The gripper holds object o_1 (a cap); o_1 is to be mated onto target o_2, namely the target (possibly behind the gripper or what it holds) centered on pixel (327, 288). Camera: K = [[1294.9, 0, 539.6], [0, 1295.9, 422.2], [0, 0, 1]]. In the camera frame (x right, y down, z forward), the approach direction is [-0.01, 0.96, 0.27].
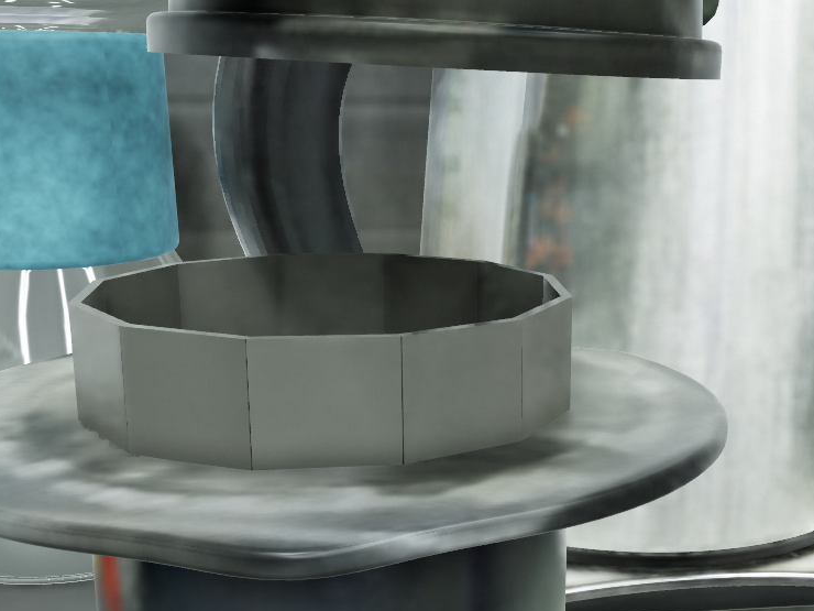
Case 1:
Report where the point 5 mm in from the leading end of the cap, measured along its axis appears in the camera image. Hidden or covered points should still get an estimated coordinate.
[439, 30]

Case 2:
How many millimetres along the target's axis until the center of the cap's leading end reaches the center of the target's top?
27.3 mm

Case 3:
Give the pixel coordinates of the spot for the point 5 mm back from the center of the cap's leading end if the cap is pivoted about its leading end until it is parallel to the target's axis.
[438, 30]

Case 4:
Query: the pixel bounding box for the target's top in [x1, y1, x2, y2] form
[69, 252, 569, 338]

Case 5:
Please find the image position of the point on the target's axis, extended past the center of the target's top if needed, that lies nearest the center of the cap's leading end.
[320, 69]

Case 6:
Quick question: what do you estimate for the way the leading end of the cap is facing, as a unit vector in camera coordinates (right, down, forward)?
[-0.04, 0.96, 0.26]

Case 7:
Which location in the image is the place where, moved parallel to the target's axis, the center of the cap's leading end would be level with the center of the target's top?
[440, 273]

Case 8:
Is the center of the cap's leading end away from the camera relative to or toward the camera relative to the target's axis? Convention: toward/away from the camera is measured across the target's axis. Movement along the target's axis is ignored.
away

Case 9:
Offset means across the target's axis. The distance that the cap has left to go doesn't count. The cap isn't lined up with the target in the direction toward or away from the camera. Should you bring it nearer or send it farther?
Nearer

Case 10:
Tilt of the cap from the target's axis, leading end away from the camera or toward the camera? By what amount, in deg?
toward, 1°

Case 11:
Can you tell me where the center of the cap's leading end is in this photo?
[438, 69]

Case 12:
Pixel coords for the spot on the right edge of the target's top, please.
[570, 286]

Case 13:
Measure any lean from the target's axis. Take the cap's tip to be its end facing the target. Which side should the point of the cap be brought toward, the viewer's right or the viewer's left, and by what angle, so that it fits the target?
The viewer's right, 2°

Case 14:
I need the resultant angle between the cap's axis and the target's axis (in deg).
2°

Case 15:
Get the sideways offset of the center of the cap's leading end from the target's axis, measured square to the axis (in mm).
18.5 mm
